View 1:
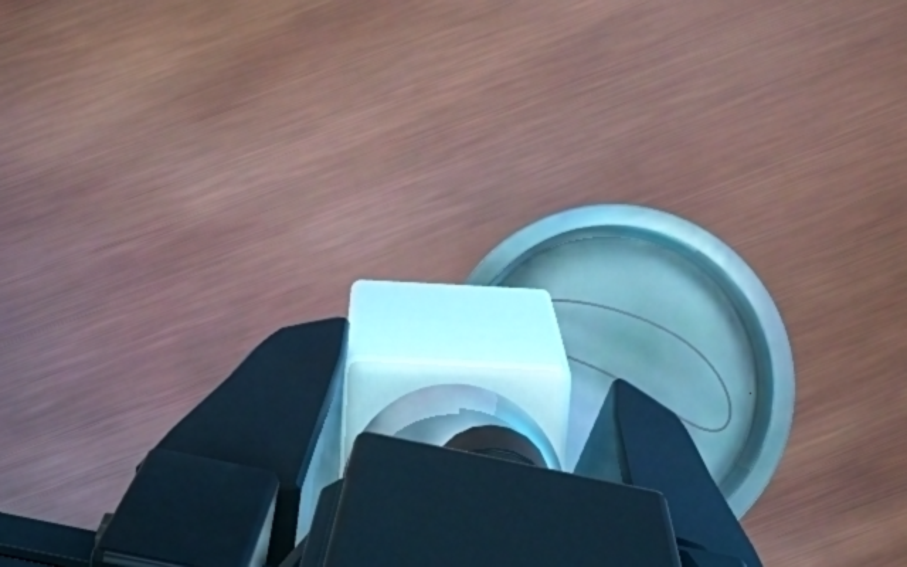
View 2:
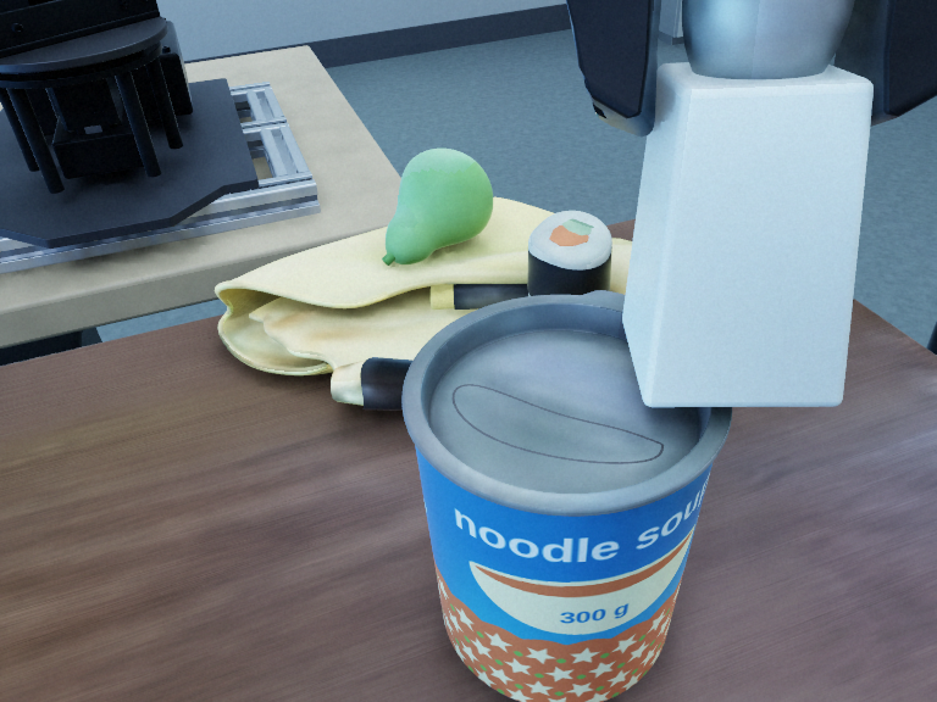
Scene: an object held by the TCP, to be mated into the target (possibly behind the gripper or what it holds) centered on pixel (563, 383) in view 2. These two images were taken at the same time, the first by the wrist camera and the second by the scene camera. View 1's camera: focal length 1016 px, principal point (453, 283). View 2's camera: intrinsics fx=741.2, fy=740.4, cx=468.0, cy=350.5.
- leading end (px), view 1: (445, 385)
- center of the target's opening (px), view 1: (615, 383)
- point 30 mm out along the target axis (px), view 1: (650, 389)
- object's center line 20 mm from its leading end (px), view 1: (447, 410)
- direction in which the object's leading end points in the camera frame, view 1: [-0.02, -0.10, 0.99]
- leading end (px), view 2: (719, 360)
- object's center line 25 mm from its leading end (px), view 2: (734, 242)
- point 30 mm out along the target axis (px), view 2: (567, 257)
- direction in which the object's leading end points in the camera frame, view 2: [0.05, 0.88, 0.47]
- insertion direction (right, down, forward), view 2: [0.05, 0.79, 0.62]
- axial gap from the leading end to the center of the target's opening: 4 mm
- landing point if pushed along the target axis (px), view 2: (716, 377)
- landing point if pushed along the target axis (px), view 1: (445, 385)
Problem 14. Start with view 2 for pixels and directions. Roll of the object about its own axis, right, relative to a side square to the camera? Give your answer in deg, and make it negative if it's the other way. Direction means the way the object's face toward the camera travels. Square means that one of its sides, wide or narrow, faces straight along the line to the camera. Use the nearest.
15.8
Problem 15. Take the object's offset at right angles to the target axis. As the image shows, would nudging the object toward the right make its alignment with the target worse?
Yes
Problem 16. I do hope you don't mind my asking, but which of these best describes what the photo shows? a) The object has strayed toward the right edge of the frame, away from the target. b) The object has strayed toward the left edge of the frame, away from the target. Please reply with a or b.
a
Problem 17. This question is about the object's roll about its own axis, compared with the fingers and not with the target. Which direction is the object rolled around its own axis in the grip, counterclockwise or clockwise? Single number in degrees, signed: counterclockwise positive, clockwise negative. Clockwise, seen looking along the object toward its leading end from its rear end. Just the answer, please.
9.1
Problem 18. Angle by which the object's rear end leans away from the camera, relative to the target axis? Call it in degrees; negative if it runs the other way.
9.6
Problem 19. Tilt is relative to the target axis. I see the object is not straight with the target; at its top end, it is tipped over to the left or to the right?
It is tipped to the left.
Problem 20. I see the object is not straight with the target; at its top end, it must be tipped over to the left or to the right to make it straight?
It must be tipped to the right.
